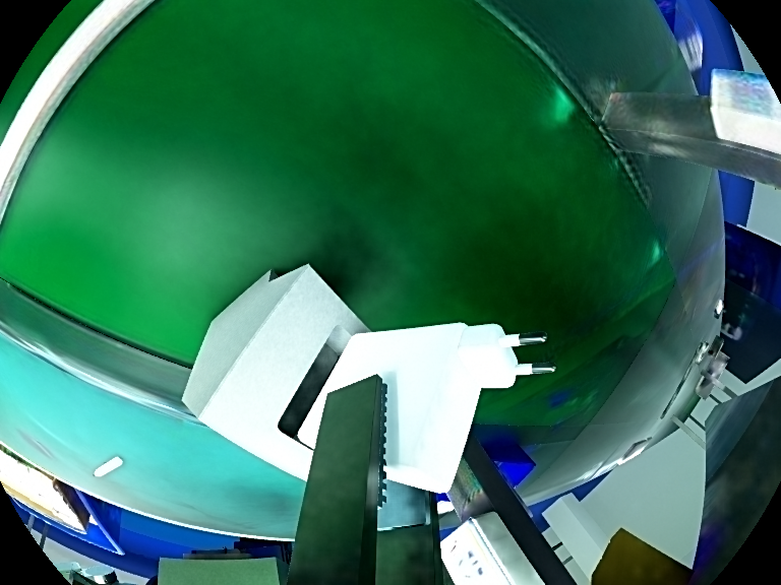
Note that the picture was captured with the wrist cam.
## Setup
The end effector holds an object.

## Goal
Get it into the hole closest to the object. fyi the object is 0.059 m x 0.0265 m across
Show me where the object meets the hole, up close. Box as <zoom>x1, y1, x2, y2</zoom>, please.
<zoom>230, 205, 610, 585</zoom>
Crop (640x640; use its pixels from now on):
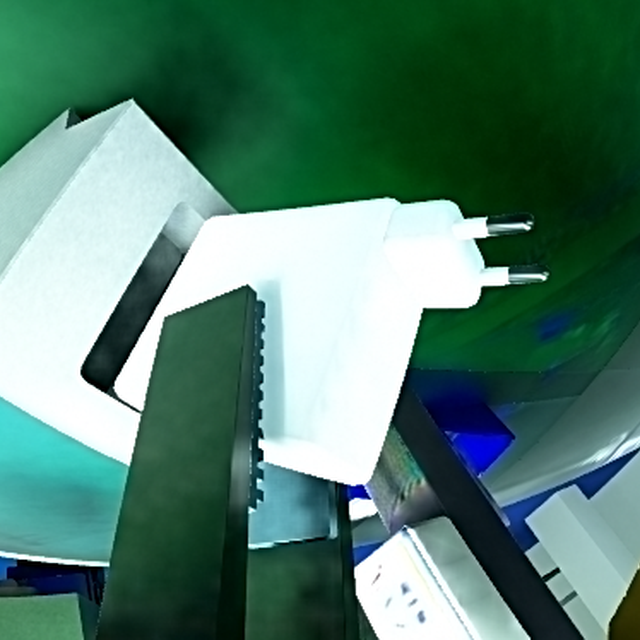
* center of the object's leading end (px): [188, 321]
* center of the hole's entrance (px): [165, 308]
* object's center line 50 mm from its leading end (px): [336, 337]
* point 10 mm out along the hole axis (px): [186, 311]
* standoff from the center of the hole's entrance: 4.7 mm
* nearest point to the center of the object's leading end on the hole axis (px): [174, 309]
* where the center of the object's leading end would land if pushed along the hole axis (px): [178, 320]

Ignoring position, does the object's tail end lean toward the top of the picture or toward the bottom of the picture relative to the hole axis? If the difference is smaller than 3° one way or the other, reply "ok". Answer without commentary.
ok

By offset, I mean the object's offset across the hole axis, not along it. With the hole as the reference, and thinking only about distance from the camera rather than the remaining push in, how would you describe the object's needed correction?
Closer to the camera

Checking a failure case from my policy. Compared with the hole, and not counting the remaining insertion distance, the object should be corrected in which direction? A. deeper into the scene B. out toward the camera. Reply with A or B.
B

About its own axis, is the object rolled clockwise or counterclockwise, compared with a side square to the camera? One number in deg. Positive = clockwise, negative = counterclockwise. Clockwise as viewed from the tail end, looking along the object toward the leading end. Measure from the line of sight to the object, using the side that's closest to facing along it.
25

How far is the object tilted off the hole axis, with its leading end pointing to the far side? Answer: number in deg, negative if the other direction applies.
-1
